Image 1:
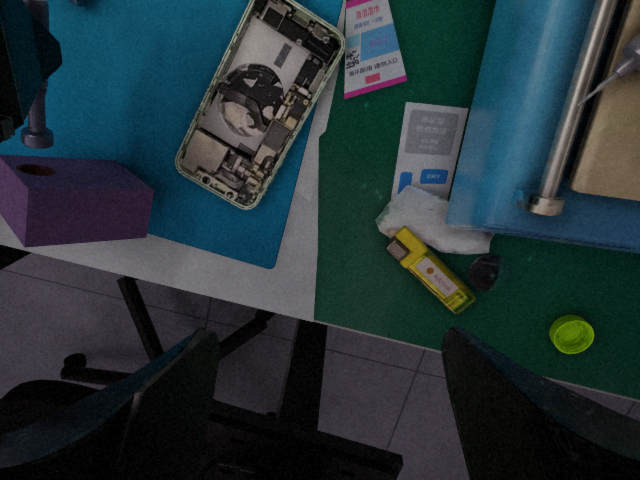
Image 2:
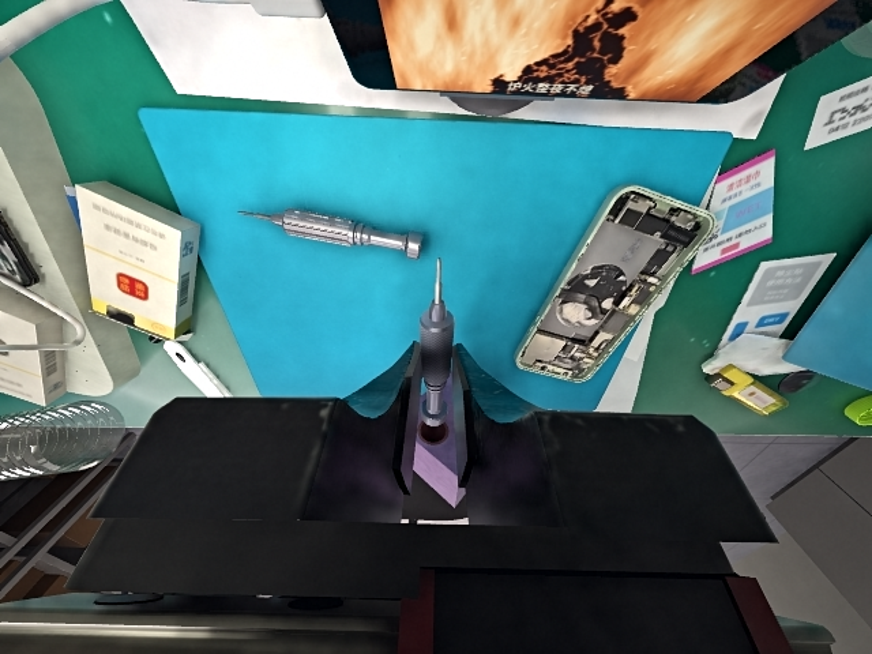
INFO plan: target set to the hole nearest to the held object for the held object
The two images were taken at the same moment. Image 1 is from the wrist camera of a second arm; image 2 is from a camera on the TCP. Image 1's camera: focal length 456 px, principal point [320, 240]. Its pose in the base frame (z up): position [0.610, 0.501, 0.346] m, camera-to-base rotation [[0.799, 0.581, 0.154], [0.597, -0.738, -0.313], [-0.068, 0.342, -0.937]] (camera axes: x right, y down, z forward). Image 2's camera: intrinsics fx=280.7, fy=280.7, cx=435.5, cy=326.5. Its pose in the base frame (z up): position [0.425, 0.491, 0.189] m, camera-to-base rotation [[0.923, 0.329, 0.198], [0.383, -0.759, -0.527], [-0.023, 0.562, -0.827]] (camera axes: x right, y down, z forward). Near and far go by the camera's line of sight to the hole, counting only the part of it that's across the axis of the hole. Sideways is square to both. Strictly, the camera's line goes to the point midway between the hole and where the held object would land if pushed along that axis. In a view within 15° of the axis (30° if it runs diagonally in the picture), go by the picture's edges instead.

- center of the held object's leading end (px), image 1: [37, 143]
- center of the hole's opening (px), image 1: [36, 169]
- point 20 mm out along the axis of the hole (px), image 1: [38, 139]
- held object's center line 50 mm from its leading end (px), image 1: [34, 61]
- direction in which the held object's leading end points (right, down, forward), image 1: [-0.26, 0.83, 0.49]
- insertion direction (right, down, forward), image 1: [-0.28, 0.89, 0.35]
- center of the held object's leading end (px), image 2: [434, 414]
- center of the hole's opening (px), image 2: [433, 430]
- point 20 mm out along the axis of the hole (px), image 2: [434, 411]
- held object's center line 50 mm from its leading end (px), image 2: [435, 365]
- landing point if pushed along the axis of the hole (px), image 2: [433, 431]
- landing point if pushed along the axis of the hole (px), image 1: [36, 170]
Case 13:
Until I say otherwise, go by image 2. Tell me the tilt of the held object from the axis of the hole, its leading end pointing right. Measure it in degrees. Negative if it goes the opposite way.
0.6
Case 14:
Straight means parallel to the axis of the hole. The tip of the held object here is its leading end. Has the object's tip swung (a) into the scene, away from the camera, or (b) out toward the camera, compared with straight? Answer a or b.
a
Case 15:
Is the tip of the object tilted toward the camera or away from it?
away
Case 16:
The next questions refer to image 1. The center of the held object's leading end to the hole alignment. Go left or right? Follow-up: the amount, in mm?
right, 0.1 mm
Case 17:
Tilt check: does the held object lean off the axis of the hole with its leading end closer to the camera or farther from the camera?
farther
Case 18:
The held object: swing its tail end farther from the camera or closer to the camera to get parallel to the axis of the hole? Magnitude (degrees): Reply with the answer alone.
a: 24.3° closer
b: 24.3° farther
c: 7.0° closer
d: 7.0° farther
d
